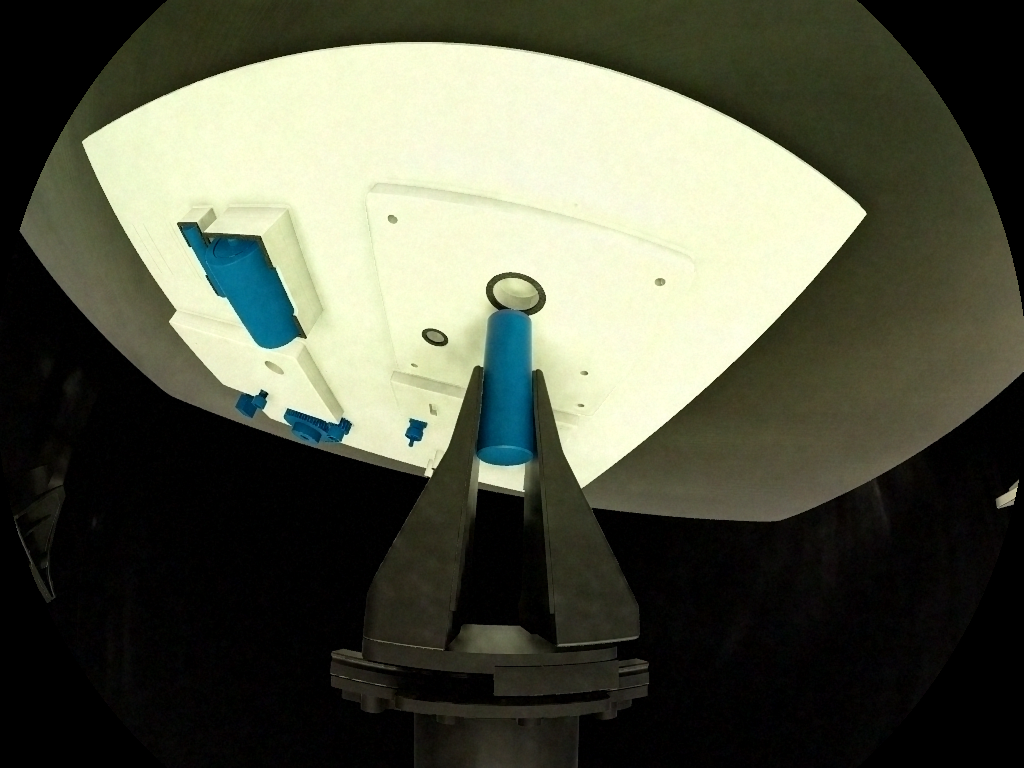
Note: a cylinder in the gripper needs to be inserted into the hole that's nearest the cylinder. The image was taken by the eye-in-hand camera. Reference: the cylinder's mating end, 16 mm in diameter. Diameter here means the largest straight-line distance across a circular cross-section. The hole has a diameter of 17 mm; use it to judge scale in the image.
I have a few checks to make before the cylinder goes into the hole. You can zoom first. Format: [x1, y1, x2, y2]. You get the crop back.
[350, 250, 610, 510]
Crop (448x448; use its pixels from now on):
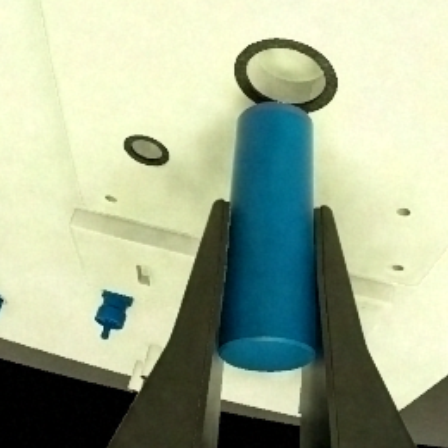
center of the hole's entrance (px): (285, 78)
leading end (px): (274, 126)
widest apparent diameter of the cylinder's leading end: 78 px
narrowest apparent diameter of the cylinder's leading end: 51 px
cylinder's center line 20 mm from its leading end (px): (272, 208)
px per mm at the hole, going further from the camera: 3.3
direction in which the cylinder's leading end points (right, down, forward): [0.02, -0.85, 0.52]
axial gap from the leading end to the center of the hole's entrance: 10.7 mm
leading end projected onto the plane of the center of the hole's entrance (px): (284, 90)
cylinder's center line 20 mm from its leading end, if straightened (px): (253, 206)
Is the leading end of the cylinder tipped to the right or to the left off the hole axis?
left
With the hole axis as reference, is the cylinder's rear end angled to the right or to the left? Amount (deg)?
10 degrees right
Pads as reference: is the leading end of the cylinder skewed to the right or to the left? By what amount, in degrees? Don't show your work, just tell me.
0 degrees
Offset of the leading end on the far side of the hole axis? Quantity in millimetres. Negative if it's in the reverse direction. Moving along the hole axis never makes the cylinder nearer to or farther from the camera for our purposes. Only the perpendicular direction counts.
3.5
